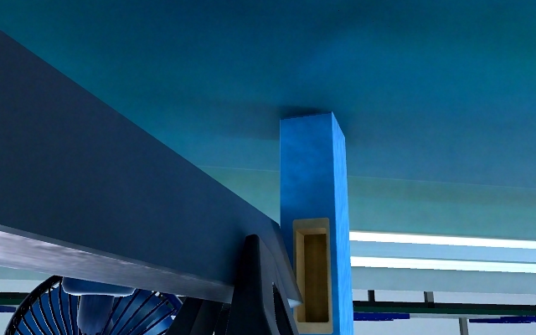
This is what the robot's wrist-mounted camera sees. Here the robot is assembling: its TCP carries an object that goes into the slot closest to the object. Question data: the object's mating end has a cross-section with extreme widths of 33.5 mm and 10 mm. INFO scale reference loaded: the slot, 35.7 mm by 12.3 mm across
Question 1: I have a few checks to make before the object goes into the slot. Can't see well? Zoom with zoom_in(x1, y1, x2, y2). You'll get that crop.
zoom_in(80, 55, 360, 335)
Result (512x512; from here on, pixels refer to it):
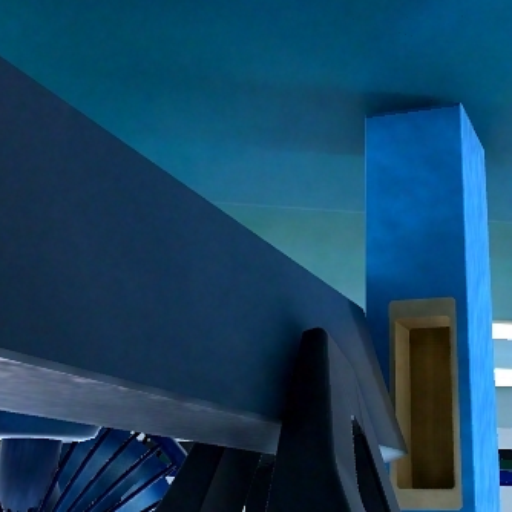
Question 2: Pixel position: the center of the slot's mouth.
[423, 400]
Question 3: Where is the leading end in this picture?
[364, 386]
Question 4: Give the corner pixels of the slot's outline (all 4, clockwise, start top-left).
[394, 318], [449, 315], [455, 489], [396, 489]
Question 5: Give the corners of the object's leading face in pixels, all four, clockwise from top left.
[322, 323], [363, 307], [409, 454], [365, 470]
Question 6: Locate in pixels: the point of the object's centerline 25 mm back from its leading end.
[324, 368]
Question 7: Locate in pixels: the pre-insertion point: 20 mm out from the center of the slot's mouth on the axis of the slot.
[398, 389]
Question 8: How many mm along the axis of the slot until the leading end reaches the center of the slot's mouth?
Can't tell exactly from nearly end-on: probably 0 to 10 mm. A side view would help.
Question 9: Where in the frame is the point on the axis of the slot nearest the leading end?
[422, 399]
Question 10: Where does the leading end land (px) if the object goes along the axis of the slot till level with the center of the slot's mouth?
[366, 386]
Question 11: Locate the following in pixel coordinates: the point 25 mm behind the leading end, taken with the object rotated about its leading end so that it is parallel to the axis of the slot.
[324, 370]
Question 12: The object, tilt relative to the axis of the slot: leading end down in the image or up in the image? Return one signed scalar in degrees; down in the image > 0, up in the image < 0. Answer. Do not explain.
1
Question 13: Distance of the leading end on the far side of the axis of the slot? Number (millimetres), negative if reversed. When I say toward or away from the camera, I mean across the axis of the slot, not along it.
13.0
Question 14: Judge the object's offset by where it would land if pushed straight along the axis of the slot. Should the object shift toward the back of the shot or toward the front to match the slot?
Toward the front
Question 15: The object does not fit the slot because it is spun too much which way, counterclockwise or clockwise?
counterclockwise
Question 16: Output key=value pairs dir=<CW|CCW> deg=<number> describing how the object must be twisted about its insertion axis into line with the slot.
dir=CW deg=18
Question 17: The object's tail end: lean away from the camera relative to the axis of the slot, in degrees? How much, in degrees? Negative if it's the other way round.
1
